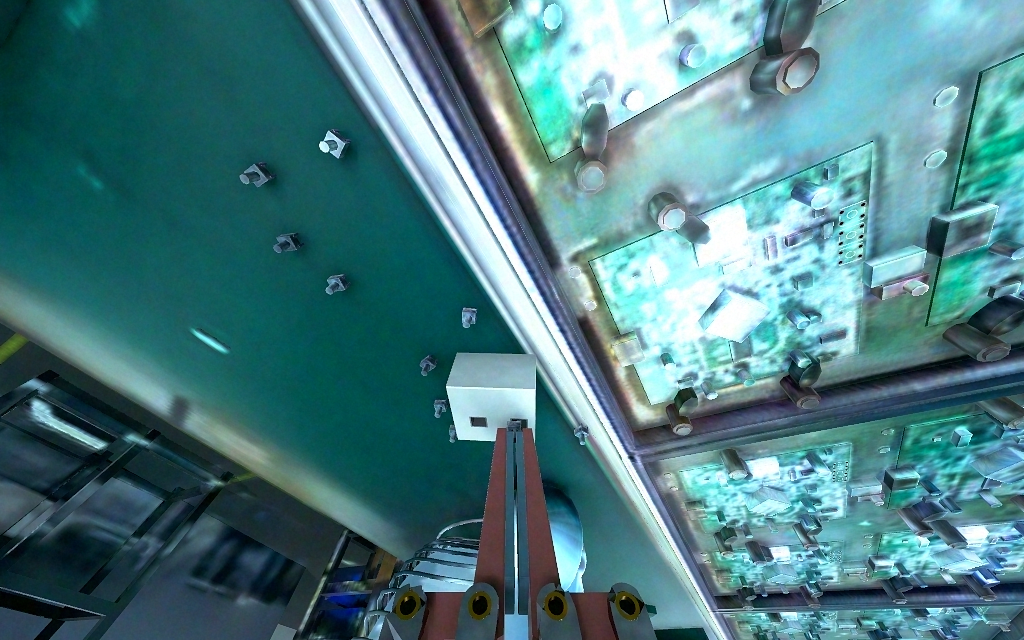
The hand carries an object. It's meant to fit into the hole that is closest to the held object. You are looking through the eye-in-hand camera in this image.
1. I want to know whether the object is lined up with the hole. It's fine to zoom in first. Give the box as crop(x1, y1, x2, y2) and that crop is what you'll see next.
crop(470, 400, 570, 500)
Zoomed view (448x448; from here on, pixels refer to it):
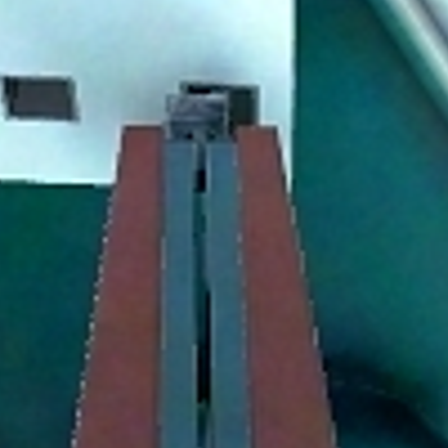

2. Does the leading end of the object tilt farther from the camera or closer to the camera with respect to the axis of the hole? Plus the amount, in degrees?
11° farther

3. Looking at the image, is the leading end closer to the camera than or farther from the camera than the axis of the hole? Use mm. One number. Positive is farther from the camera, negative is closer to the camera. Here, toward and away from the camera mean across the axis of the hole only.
-2.4

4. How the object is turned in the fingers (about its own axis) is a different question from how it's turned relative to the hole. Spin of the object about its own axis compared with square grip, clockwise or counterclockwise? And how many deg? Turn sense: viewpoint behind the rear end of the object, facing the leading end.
Hard to tell from this view: probably between 17° clockwise and 11° counterclockwise. I'd look again from closer, or from another side.

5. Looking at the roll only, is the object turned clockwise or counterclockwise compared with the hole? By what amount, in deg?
Unclear from this view: somewhere between 5° clockwise and 24° counterclockwise. I'd look again from closer, or from another side.
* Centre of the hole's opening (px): (220, 106)
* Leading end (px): (201, 105)
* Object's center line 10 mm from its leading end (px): (199, 176)
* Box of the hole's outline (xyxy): [185, 85, 254, 127]
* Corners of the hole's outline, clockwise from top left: (185, 85), (253, 88), (254, 127), (188, 124)
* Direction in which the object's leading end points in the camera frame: [0.02, -0.42, 0.91]
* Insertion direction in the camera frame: [0.08, -0.58, 0.81]
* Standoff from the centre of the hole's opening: 1.9 mm
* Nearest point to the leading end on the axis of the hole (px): (219, 121)
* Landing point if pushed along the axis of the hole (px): (202, 90)
